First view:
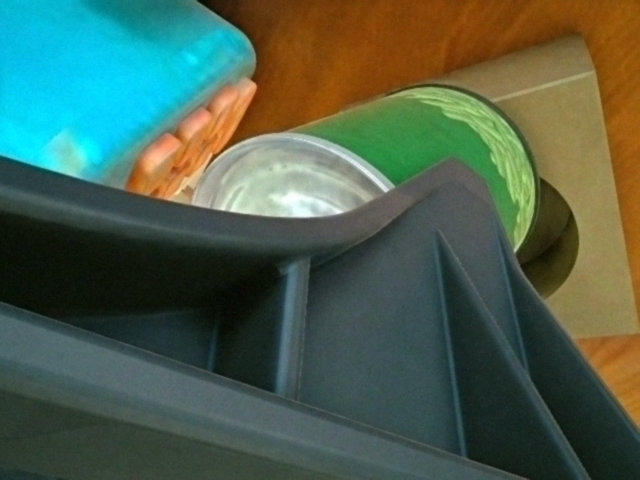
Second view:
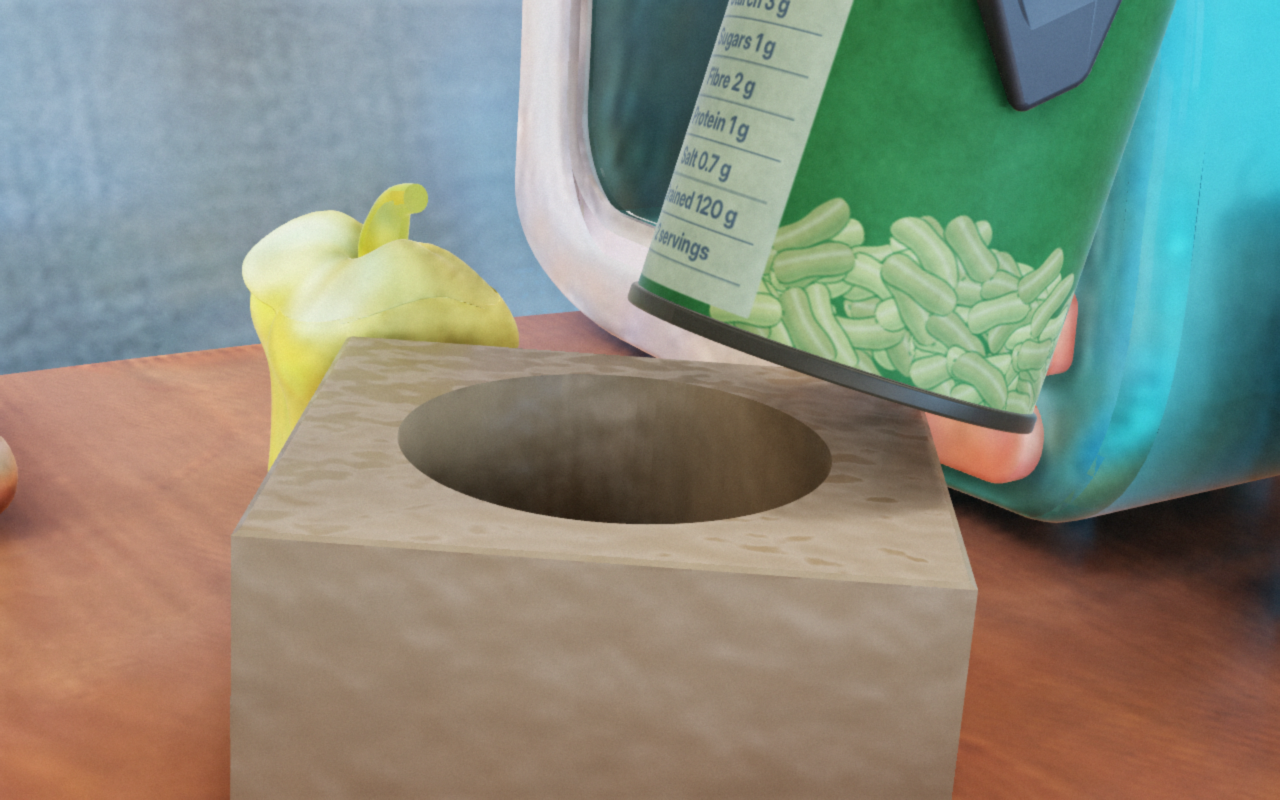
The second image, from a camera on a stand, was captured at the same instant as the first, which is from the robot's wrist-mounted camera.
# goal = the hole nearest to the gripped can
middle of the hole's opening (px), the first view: (476, 244)
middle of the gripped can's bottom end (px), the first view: (432, 188)
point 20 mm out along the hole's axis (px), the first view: (472, 276)
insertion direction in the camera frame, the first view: [0.28, -0.54, 0.79]
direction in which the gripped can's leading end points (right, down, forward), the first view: [0.54, -0.35, 0.77]
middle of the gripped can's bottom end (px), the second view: (827, 364)
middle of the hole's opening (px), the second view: (615, 442)
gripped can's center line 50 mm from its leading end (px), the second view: (927, 67)
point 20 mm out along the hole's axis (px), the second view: (623, 323)
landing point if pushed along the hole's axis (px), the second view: (820, 446)
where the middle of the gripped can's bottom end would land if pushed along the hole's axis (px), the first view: (437, 170)

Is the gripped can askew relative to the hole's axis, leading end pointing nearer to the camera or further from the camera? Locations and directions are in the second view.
nearer

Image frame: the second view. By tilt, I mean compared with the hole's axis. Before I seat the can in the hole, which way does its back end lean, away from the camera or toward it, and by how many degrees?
Away from the camera, by 12.3 degrees.

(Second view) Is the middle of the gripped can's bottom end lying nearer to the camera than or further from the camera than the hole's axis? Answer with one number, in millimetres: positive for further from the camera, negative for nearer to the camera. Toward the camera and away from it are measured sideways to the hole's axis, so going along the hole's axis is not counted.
+6.2

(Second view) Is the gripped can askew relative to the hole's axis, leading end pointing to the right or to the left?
left

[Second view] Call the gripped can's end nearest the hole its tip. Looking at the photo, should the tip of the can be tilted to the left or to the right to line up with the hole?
To the right.

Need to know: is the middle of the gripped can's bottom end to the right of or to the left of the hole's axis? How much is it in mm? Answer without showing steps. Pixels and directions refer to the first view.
left, 18.2 mm
